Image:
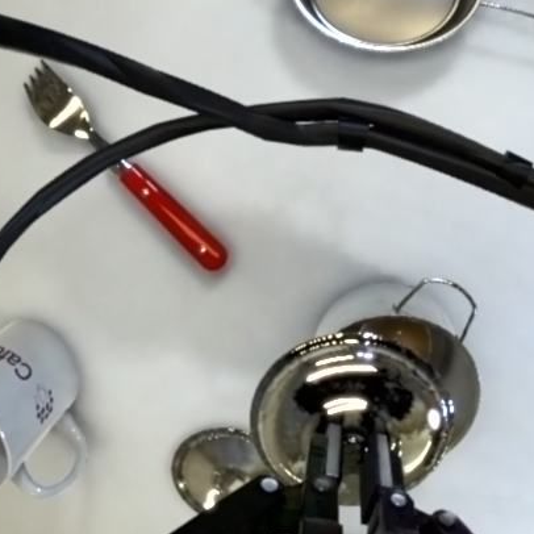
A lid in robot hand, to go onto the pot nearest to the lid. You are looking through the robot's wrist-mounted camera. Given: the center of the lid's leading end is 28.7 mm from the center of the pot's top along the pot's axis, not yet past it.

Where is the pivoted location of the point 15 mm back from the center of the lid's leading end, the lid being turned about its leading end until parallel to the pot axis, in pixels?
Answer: [351, 447]
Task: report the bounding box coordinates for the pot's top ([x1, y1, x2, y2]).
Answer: [299, 315, 481, 472]
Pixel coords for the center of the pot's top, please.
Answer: [391, 401]
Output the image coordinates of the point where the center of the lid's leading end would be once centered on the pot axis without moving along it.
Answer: [395, 431]
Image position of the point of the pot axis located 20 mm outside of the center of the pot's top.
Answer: [394, 421]
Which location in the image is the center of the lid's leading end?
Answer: [351, 428]
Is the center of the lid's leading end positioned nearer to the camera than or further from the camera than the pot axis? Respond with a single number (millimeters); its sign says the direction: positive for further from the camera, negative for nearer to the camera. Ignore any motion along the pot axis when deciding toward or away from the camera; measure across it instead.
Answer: -3.1
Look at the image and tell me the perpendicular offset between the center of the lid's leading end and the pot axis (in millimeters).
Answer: 20.5 mm
